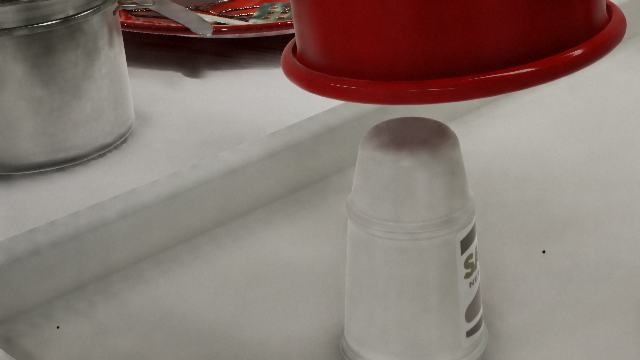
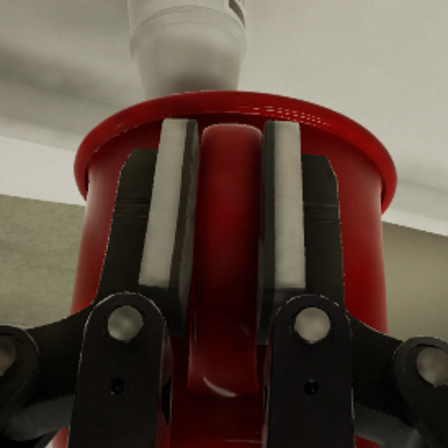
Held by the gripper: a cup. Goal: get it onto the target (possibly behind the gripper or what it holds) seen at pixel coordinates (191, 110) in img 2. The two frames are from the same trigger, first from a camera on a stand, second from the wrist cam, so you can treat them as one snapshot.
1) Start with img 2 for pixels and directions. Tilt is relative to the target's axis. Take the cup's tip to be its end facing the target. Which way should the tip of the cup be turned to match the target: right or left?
Left

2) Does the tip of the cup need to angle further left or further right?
Further left

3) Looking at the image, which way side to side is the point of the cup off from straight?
Right

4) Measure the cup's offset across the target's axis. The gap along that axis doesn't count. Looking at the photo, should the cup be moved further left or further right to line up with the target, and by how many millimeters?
Further left, 12 mm
